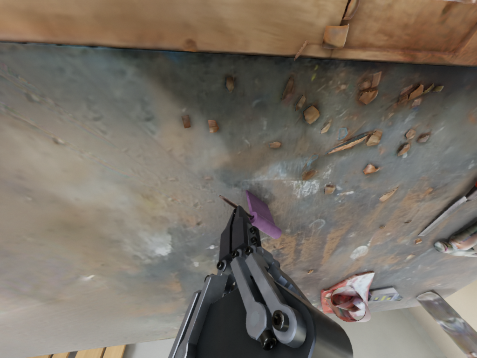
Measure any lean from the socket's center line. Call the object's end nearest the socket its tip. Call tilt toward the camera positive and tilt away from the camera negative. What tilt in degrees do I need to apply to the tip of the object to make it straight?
-4°
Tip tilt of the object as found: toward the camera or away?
As found, the tip is tilted 4° toward the camera.
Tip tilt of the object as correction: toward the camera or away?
As correction, the tip should be tilted 4° away from the camera.
